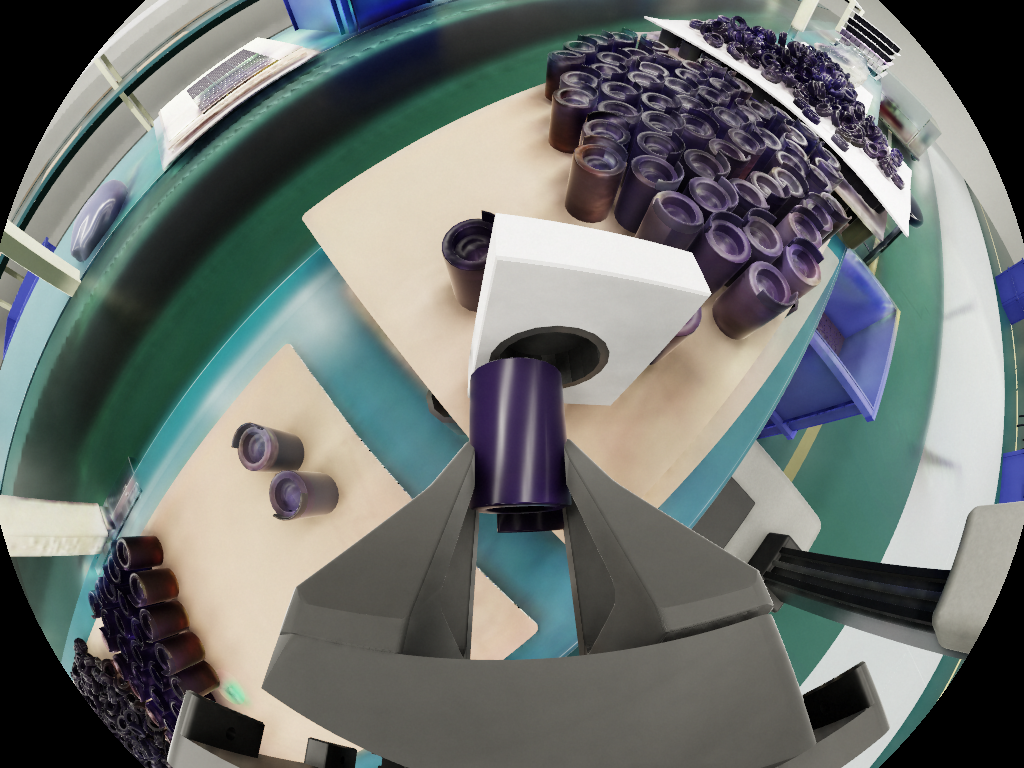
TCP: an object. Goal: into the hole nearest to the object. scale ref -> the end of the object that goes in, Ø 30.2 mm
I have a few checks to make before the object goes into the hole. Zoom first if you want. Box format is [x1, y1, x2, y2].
[340, 240, 700, 600]
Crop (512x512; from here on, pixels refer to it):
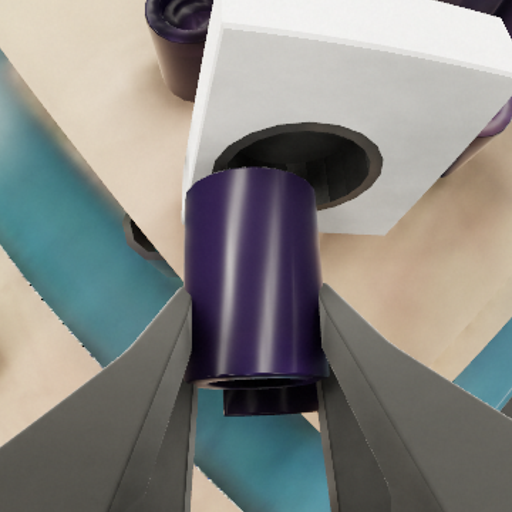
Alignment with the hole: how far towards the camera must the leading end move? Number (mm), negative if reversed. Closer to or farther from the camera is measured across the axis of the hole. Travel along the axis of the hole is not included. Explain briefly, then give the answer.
Leading end at (250, 197), hole at (298, 174)
Gap along the axis ≈ 3.8 mm
Pushed straight in, it lands at (249, 182)
Its miss has a component of 5.1 px further from the camera
Scale that way ≈ 2.19 px/mm
Offset = 5.1 / 2.19 = 2.3 mm
Final answer: 2.3
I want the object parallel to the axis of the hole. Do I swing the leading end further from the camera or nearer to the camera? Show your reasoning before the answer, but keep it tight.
If it were straight, the object would be seen about 61° from end-on
It's seen about 64° from end-on
Its rear end leans 64 - 61 = 3° further from the camera, so its leading end points nearer to the camera
Final answer: further
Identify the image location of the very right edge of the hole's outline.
(370, 169)
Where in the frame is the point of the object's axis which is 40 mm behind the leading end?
(256, 369)
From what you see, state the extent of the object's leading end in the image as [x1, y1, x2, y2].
[184, 164, 314, 222]
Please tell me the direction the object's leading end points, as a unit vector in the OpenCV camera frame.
[-0.03, -0.91, 0.42]
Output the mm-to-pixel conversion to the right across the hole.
4.3
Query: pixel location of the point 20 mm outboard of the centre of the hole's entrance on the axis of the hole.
(305, 253)
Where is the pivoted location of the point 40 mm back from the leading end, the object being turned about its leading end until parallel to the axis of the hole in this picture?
(257, 367)
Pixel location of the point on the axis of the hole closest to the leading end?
(299, 188)
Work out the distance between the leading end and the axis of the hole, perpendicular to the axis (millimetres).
11.8 mm
